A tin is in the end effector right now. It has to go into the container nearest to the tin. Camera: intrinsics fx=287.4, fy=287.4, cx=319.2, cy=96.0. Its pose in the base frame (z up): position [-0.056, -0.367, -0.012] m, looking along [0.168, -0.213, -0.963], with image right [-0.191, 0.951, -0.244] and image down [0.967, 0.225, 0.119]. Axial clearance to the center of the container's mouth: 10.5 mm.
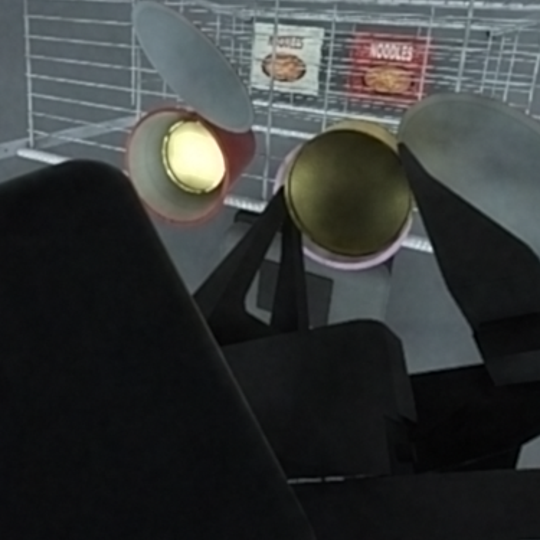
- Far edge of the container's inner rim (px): [320, 256]
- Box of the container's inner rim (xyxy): [278, 139, 406, 262]
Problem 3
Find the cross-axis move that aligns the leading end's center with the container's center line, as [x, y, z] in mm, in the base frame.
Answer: [30.3, -6.6, 0.0]
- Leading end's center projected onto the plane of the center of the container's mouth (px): [358, 163]
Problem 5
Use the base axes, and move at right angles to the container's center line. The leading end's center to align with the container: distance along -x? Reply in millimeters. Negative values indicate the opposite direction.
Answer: -30.3
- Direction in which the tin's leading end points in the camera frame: [0.25, -0.05, 0.97]
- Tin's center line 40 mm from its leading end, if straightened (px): [346, 199]
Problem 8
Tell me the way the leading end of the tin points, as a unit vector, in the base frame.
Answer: [0.07, 0.02, -1.00]
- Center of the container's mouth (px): [339, 202]
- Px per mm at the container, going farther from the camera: 1.4
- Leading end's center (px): [356, 169]
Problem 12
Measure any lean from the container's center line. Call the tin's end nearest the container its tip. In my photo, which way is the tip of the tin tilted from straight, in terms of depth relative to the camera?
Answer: Away from the camera
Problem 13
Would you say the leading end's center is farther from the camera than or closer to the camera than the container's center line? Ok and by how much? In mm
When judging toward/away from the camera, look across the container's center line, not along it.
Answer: Closer, 30.9 mm
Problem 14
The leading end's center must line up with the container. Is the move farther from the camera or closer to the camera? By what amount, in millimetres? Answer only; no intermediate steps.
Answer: Farther, 30.9 mm
